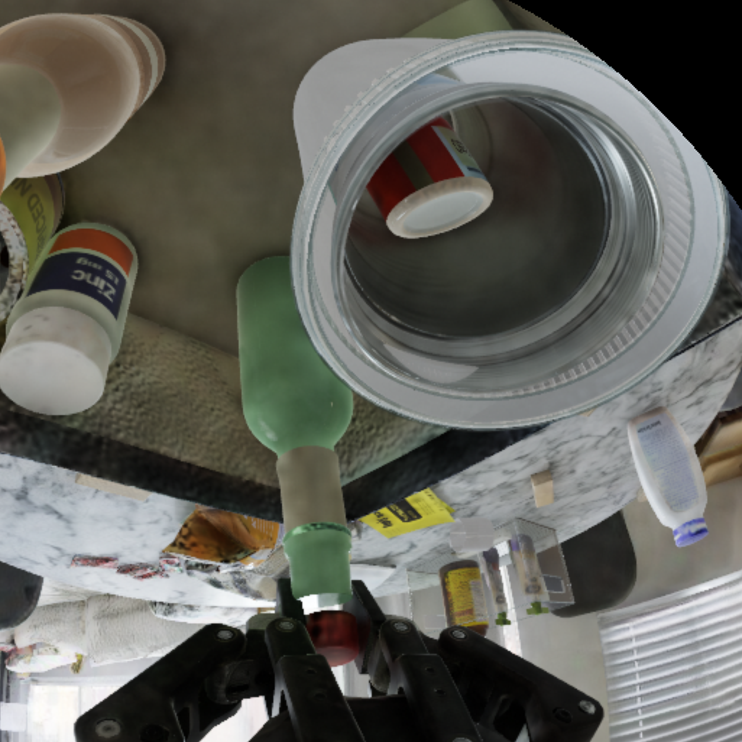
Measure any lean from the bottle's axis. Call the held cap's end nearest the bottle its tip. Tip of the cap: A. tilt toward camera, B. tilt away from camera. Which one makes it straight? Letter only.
A

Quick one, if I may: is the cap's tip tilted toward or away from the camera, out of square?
Away

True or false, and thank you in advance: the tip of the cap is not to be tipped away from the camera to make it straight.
True
